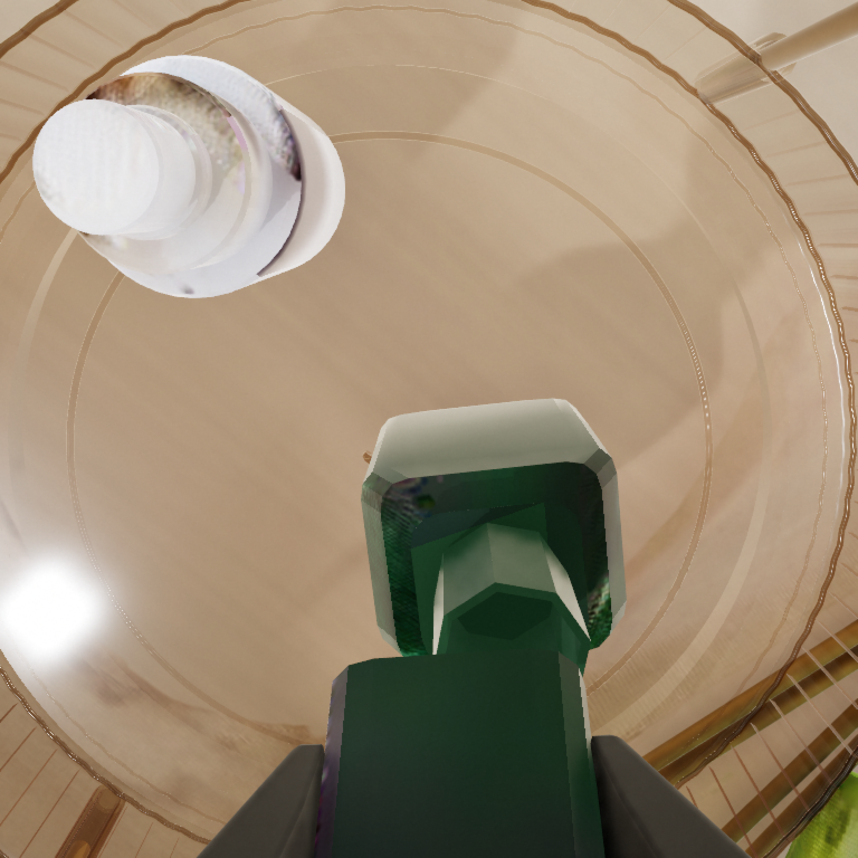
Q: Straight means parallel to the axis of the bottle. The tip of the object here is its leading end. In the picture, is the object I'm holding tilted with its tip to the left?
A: No

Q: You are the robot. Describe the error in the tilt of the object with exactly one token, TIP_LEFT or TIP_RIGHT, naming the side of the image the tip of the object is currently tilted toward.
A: TIP_RIGHT

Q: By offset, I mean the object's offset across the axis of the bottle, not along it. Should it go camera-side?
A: No.

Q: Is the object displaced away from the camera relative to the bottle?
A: No

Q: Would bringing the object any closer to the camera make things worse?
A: Yes

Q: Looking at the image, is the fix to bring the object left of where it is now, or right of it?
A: The fix is to bring it right.

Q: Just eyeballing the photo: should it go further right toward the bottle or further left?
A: It should go further right.

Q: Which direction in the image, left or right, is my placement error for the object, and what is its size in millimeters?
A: Left, 7.7 mm

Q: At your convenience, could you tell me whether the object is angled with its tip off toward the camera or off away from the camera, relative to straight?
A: Toward

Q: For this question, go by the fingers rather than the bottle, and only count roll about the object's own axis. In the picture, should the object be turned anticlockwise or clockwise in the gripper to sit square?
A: clockwise

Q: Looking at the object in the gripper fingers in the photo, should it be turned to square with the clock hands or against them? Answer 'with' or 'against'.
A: with

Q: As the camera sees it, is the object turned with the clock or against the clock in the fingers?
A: against
